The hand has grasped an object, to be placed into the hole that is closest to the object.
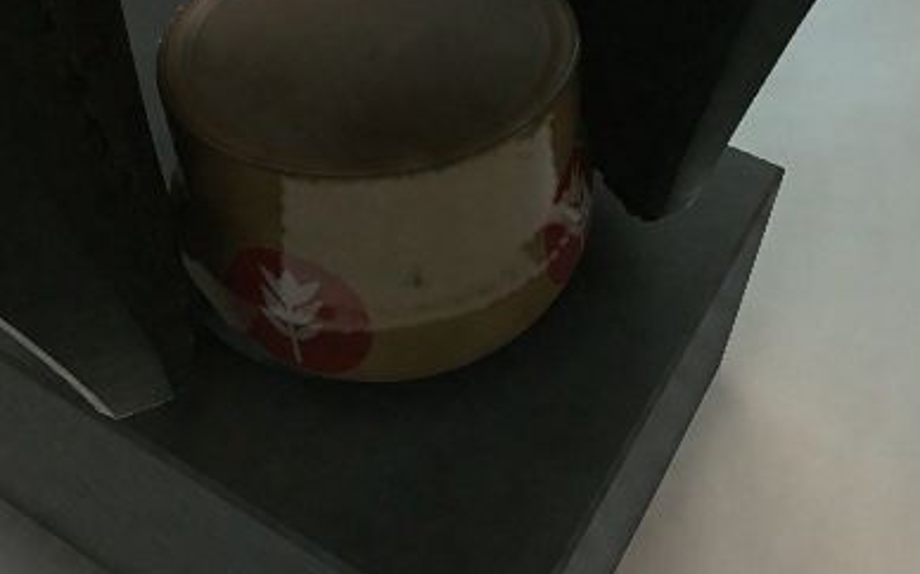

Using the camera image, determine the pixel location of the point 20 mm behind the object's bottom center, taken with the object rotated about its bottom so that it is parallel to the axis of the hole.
[391, 44]
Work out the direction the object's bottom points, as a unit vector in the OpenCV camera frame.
[-0.07, 0.75, 0.66]
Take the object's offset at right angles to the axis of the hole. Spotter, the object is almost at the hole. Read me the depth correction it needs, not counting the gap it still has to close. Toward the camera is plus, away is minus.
-5.1 mm
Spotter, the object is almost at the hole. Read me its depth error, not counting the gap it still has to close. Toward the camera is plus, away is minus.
+5.1 mm
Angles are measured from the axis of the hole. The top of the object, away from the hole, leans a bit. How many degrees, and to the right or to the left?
3° to the left
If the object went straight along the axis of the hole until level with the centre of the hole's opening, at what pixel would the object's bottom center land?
[397, 242]
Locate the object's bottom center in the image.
[396, 217]
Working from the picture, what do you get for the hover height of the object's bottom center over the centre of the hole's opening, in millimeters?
3.4 mm
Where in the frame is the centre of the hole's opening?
[381, 204]
